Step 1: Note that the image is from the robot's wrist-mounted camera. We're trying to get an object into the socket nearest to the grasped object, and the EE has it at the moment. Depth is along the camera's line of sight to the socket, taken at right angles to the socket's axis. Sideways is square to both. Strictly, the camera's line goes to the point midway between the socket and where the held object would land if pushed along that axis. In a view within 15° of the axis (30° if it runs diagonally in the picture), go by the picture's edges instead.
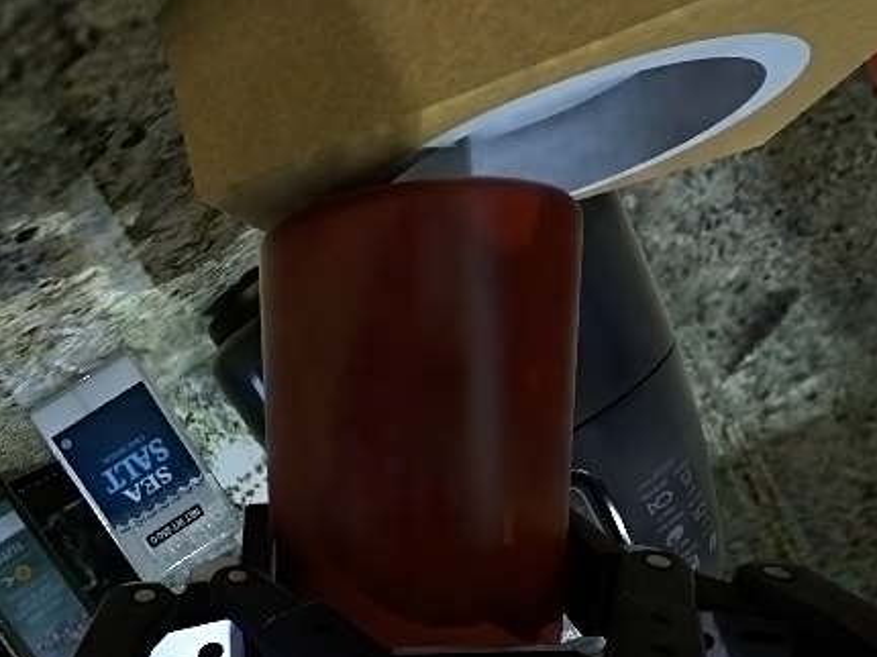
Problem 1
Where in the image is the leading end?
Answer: [409, 224]
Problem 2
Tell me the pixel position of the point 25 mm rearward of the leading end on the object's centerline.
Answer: [409, 334]
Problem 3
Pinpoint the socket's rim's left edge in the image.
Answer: [373, 219]
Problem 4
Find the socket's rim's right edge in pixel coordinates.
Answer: [753, 95]
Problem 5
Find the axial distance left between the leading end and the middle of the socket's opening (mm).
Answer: 6
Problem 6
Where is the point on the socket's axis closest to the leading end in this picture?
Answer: [544, 191]
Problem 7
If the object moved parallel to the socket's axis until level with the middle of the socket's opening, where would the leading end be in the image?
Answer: [405, 199]
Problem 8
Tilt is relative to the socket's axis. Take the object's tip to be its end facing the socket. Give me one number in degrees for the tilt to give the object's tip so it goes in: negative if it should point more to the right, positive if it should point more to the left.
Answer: +9°
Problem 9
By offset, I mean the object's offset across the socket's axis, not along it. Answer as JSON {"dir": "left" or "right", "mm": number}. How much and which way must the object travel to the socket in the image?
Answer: {"dir": "right", "mm": 29}
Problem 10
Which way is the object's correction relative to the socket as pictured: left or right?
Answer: Right
